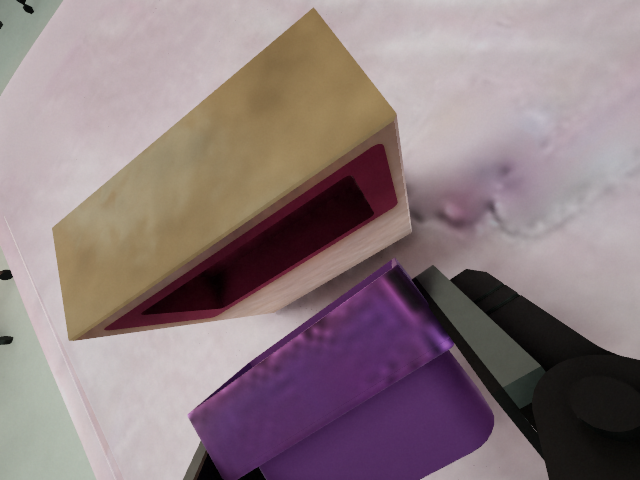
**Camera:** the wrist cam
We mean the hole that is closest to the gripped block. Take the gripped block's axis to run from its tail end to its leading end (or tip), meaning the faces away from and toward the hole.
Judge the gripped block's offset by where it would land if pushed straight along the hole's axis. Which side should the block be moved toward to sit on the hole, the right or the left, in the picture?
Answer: left
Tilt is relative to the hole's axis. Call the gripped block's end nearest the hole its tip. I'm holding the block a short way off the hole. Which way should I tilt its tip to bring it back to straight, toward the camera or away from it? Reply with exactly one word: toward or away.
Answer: away
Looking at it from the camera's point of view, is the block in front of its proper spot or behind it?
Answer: behind
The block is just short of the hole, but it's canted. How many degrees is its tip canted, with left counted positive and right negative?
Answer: +10°
